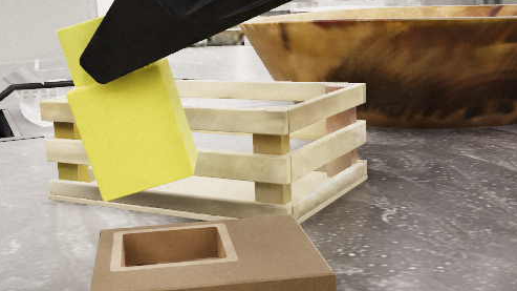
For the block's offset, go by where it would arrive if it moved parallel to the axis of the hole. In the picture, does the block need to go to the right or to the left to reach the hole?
It needs to go to the right.

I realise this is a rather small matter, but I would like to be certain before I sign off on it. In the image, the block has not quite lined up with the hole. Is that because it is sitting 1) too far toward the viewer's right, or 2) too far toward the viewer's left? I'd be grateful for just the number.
2

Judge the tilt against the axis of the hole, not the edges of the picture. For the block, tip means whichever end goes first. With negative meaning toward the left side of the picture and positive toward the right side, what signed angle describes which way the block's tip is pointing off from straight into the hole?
+14.4°

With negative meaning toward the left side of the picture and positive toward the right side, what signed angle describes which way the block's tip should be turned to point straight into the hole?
-14.4°

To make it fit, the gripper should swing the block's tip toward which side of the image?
Left

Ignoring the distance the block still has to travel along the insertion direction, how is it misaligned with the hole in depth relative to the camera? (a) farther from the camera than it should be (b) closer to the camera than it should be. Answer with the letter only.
b
